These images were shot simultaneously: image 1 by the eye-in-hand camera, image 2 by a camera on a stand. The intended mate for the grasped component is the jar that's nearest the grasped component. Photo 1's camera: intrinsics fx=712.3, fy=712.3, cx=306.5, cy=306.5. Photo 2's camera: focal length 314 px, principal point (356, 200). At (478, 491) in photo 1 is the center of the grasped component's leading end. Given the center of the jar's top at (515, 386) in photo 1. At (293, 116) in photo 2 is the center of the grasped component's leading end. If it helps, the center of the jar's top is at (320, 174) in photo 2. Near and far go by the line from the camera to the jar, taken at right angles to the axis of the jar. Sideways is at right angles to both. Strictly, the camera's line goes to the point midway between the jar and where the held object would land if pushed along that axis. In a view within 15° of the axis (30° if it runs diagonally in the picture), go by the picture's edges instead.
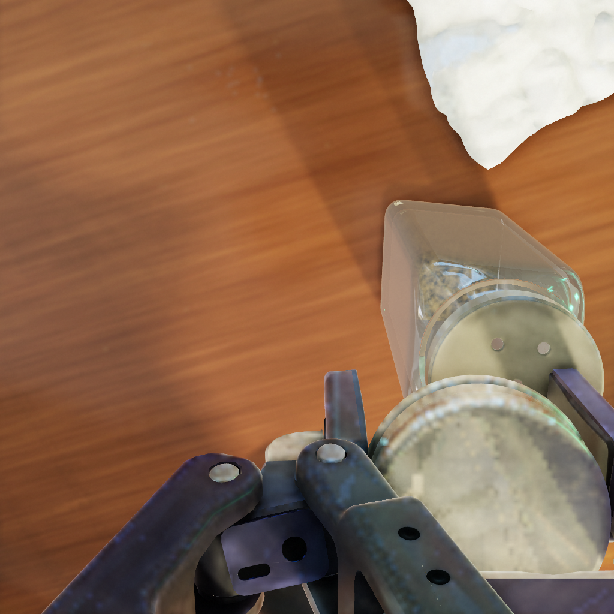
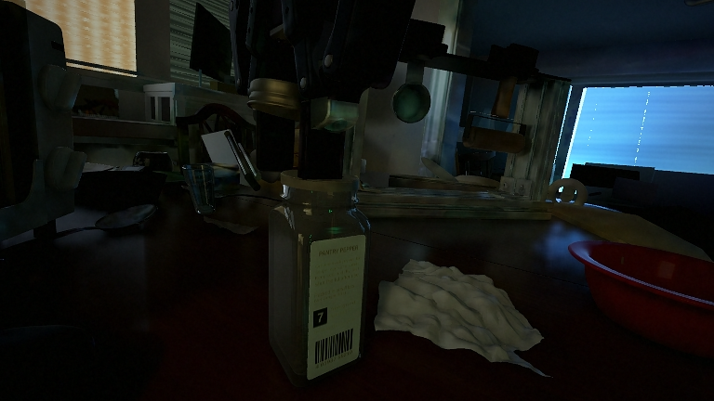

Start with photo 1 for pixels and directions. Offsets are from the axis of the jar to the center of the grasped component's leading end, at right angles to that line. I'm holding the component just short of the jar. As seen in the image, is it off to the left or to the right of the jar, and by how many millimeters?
To the left, 17.8 mm

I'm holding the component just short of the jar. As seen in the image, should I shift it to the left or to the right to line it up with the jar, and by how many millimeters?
To the right, 17.8 mm

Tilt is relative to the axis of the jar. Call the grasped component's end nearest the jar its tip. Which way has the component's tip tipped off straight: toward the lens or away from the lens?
Away from the lens, by 6°.

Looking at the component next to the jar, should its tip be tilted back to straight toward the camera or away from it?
Its tip should be tilted back toward the camera.

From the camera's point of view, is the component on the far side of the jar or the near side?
The far side

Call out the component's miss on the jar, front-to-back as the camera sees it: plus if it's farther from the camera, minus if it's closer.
+0.6 mm

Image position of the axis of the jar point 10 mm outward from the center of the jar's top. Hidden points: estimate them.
(529, 405)

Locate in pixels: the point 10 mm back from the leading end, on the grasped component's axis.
(491, 514)

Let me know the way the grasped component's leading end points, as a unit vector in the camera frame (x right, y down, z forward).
[0.00, -0.18, 0.98]

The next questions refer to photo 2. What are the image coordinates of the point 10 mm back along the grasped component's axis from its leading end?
(296, 96)

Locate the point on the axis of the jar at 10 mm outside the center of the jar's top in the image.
(321, 155)

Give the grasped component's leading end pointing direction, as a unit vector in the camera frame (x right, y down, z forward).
[-0.18, 0.98, 0.11]

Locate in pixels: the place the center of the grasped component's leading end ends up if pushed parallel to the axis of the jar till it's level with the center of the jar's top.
(289, 170)

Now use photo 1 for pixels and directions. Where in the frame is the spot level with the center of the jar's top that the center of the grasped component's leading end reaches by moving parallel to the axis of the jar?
(448, 425)
